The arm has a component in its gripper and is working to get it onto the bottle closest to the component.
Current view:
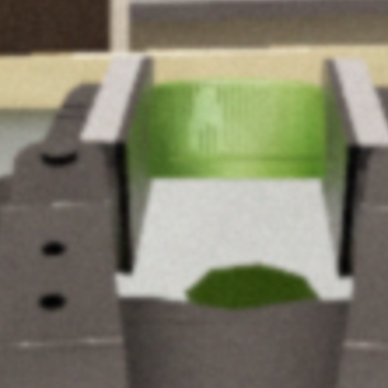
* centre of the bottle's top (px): (253, 297)
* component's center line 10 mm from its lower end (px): (237, 119)
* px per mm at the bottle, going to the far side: 3.0
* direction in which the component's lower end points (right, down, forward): [-0.01, 0.99, -0.11]
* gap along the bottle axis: 23.8 mm
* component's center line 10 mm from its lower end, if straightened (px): (238, 124)
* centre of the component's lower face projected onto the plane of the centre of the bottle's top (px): (232, 296)
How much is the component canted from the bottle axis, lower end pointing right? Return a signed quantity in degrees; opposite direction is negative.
2
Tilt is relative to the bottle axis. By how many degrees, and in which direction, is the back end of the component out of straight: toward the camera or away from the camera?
25°, away from the camera
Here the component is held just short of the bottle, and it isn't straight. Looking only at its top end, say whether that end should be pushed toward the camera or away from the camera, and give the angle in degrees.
Toward the camera, 25°
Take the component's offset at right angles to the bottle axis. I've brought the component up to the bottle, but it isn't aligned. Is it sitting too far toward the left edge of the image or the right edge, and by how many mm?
The left edge, 3.8 mm
